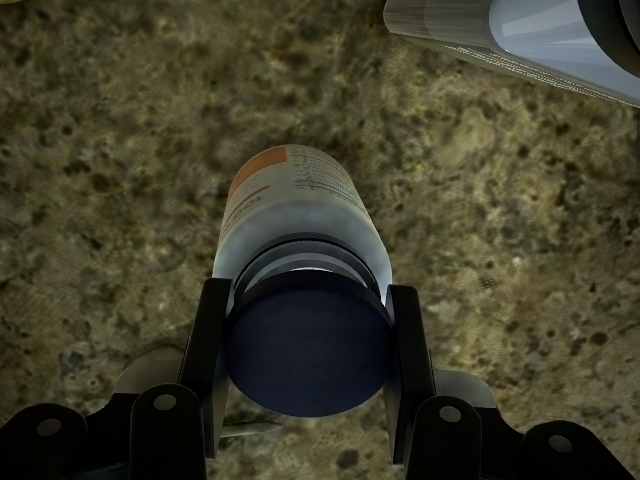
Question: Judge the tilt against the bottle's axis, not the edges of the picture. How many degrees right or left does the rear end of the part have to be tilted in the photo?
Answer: 6° right.
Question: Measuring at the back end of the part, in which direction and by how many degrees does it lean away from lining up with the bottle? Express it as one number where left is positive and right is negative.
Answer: +6°
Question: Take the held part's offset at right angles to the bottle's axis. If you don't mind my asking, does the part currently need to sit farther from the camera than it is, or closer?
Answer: farther
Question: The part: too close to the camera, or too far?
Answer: Too close
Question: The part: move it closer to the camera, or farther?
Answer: Farther
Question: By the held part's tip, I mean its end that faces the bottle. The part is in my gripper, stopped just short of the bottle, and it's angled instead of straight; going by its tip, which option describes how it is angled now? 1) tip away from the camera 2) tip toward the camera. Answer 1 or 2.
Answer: 2
